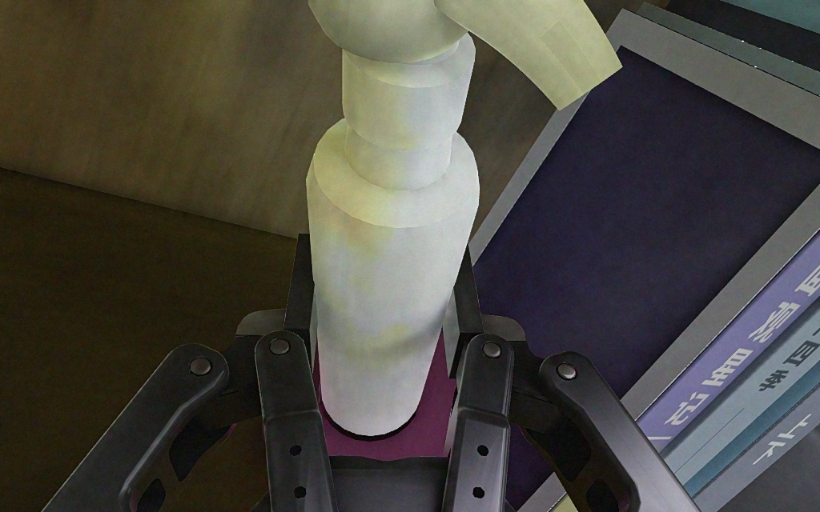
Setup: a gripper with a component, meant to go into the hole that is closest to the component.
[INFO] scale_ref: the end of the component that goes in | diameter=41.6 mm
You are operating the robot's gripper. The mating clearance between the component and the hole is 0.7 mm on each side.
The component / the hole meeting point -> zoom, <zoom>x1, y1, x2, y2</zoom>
<zoom>230, 182, 560, 512</zoom>
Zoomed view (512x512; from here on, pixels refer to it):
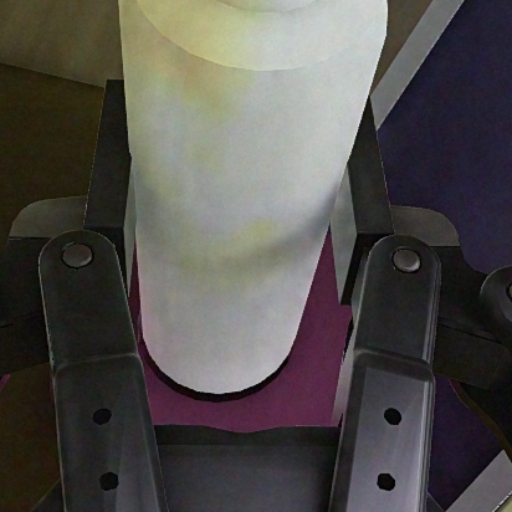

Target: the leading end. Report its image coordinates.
(220, 317)

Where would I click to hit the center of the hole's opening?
(218, 322)

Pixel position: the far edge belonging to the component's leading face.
(232, 247)

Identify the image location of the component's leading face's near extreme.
(207, 395)

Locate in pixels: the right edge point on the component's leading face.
(297, 329)

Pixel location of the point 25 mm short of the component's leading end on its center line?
(225, 277)

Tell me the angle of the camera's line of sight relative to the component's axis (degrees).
22

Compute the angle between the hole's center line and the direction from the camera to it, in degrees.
21

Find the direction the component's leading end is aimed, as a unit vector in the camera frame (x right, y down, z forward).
[-0.10, 0.58, 0.81]

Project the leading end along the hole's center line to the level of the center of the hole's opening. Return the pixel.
(220, 320)

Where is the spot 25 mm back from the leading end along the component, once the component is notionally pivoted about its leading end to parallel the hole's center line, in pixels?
(227, 279)

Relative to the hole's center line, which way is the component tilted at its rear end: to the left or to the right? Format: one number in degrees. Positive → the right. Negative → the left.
-1

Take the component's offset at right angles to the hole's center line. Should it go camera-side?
Yes.

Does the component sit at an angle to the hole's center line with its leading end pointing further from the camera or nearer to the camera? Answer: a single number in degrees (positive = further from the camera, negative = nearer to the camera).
-1

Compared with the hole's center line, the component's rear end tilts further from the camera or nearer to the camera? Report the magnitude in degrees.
1 degree further
